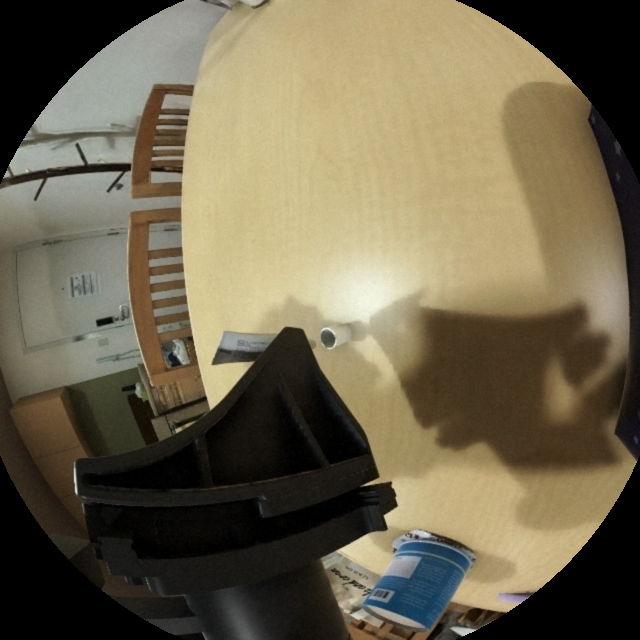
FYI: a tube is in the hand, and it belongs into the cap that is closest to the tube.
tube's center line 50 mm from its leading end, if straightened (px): (244, 368)
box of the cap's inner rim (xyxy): [320, 329, 335, 347]
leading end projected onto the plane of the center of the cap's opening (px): (327, 338)
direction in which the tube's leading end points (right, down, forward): [0.69, 0.02, 0.72]
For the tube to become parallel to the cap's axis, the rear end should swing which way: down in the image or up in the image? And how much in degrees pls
down, 11°
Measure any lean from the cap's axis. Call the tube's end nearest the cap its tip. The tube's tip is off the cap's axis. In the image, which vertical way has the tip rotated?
Down
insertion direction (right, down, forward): [0.67, -0.18, 0.72]
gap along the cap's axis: 14 mm
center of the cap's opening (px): (327, 338)
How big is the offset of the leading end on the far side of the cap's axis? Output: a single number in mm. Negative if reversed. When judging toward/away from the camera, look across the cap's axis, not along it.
0
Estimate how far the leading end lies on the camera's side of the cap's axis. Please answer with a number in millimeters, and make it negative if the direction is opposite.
0
